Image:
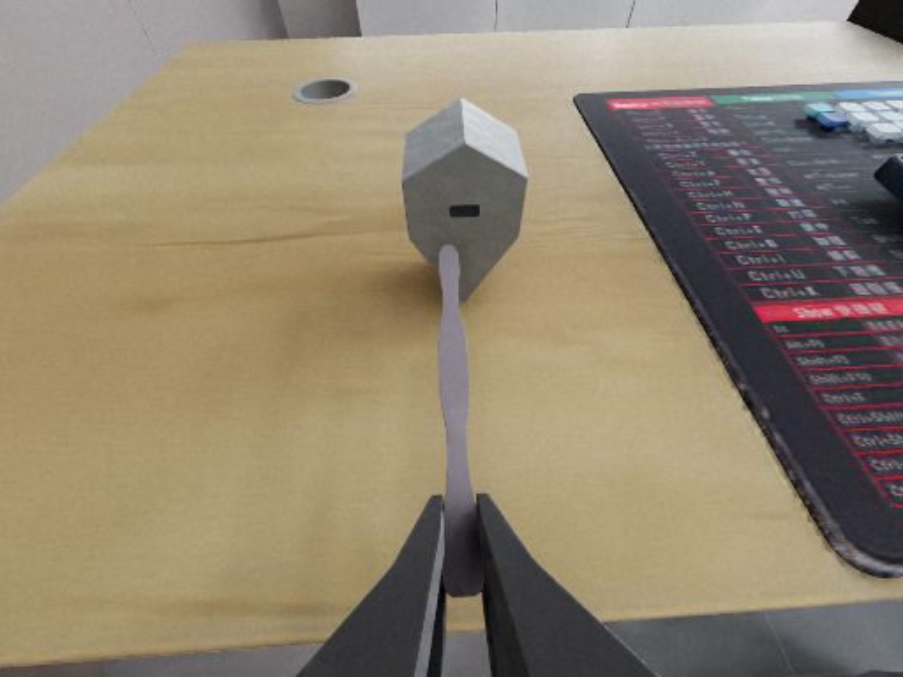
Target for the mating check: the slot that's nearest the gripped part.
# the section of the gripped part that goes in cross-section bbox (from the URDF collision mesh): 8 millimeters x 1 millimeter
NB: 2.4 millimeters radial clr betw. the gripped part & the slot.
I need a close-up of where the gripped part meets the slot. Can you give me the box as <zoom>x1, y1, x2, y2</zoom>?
<zoom>350, 130, 530, 310</zoom>
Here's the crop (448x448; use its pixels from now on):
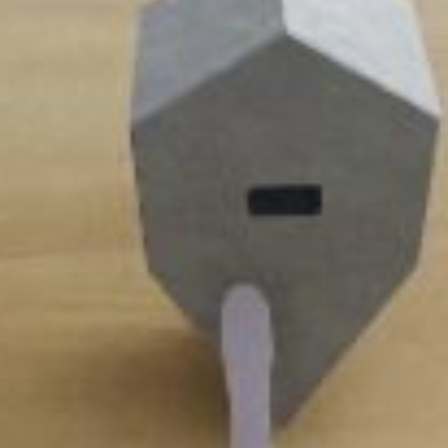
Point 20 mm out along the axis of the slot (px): (290,276)
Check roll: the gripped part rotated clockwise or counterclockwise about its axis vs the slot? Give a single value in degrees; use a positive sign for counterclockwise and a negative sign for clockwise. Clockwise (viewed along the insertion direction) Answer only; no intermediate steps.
1
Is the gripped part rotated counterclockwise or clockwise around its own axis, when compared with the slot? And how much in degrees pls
1° counterclockwise
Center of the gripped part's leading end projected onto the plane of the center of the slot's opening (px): (241,223)
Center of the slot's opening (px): (284,201)
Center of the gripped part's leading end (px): (243,285)
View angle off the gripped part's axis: 39°
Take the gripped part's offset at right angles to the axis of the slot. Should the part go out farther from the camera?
No
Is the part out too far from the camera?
Yes
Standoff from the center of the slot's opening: 16.6 mm
